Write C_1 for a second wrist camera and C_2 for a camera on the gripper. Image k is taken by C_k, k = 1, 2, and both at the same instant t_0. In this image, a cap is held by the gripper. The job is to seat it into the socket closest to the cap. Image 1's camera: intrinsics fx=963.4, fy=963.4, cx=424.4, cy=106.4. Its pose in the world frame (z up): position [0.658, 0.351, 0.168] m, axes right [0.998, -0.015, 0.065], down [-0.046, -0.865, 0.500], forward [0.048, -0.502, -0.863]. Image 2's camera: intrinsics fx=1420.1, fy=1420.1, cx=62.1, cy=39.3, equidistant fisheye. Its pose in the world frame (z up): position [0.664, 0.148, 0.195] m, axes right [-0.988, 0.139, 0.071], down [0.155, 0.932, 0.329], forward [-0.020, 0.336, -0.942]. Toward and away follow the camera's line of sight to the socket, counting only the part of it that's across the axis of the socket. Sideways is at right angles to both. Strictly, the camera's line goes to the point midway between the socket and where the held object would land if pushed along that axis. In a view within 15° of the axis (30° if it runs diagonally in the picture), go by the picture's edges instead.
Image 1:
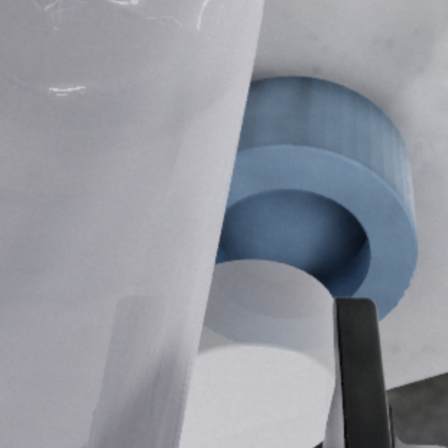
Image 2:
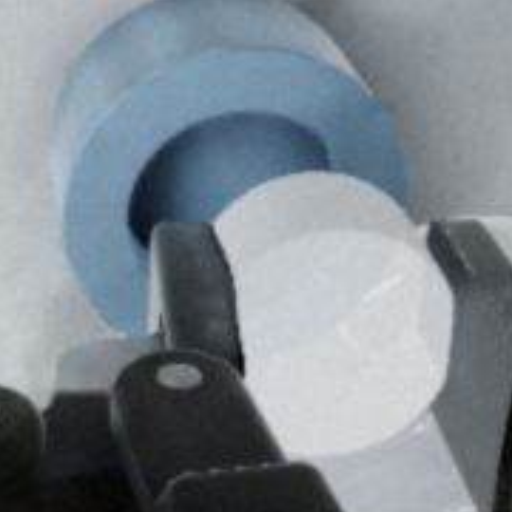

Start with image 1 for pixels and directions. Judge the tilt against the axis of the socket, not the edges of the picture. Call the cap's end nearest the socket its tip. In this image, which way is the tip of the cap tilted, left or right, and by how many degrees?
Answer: Left, 4 degrees

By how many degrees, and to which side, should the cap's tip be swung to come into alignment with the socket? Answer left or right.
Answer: 4 degrees, right

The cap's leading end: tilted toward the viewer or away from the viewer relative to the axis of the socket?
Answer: toward

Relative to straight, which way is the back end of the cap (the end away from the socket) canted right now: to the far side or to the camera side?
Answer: Far side
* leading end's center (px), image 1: x=250, y=324
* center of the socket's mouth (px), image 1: x=288, y=256
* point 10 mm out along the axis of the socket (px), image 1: x=285, y=292
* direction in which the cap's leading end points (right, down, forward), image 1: [-0.12, -0.57, 0.82]
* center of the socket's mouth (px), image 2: x=239, y=214
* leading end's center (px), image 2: x=308, y=283
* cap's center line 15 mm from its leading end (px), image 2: x=330, y=337
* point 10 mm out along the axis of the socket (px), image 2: x=253, y=248
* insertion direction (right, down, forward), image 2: [-0.07, -0.33, 0.94]
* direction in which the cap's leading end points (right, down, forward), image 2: [-0.01, -0.26, 0.97]
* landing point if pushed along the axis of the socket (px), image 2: x=277, y=216
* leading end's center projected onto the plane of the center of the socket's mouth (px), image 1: x=259, y=253

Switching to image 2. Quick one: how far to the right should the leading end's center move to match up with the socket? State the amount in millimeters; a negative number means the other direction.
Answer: -4.6

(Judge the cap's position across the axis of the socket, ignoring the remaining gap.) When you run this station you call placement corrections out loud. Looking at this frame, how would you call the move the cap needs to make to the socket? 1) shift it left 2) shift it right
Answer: 1

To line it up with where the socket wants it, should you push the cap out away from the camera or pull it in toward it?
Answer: Pull in

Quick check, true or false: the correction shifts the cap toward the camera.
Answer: True
